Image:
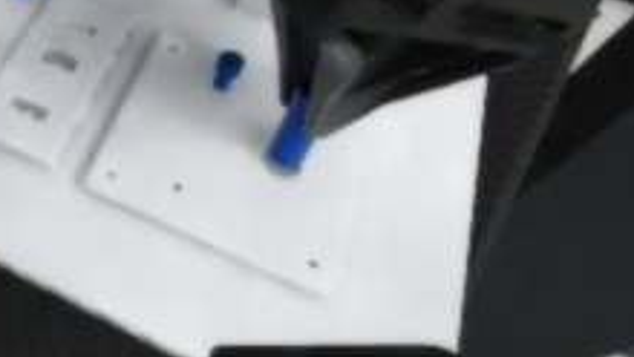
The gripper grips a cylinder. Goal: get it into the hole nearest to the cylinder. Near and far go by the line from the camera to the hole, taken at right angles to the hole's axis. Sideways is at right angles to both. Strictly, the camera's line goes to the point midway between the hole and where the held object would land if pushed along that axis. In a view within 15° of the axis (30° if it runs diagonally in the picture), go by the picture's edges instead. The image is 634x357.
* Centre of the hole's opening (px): (281, 161)
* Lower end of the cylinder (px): (285, 154)
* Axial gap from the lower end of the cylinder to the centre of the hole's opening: 5 mm
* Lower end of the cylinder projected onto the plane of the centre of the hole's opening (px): (282, 160)
